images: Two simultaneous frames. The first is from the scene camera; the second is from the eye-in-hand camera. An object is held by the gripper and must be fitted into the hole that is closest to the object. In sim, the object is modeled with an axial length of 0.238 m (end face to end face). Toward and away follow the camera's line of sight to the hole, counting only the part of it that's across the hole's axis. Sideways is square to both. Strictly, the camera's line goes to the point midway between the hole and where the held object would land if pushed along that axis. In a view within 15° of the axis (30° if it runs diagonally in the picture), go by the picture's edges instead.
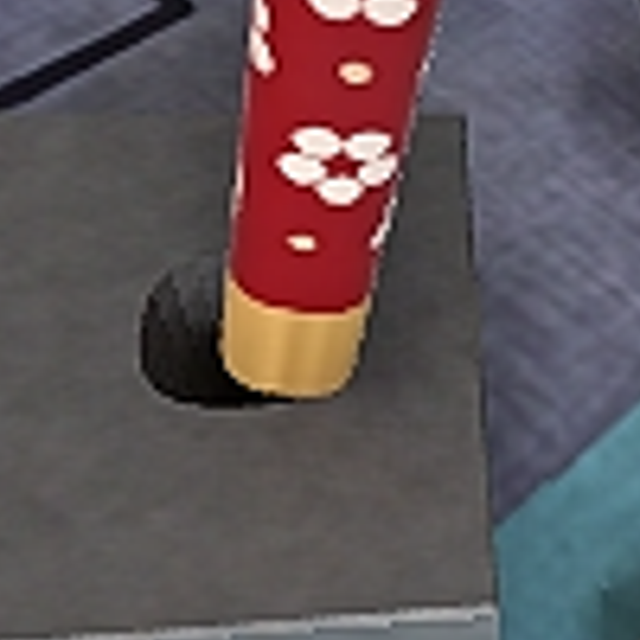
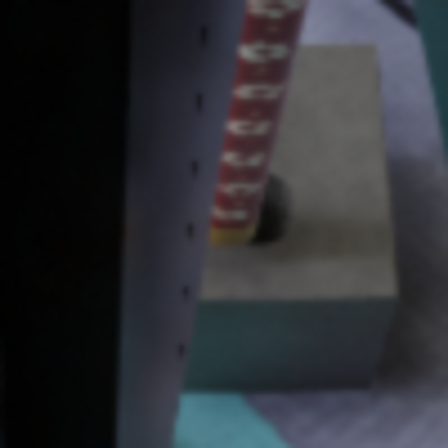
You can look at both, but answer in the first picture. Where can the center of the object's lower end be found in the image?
[288, 352]

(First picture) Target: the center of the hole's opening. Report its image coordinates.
[241, 327]

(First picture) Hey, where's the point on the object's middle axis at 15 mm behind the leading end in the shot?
[316, 183]

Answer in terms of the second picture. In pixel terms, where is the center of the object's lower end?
[226, 221]

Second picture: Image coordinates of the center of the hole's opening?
[248, 207]

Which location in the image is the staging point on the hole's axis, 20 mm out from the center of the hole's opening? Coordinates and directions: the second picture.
[258, 130]

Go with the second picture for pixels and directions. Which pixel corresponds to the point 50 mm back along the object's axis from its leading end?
[250, 88]

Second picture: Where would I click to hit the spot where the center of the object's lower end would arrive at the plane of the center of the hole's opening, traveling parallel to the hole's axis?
[225, 226]

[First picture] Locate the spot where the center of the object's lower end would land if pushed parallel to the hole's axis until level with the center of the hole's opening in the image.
[291, 365]

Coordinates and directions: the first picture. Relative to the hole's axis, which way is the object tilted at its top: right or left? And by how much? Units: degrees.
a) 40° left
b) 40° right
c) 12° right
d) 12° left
c

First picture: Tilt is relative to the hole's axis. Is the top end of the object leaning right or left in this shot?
Right.

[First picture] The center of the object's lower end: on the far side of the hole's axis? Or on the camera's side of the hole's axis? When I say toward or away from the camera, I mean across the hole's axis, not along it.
Camera's side

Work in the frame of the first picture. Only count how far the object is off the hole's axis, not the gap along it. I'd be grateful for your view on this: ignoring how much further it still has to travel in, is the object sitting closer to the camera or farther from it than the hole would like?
closer
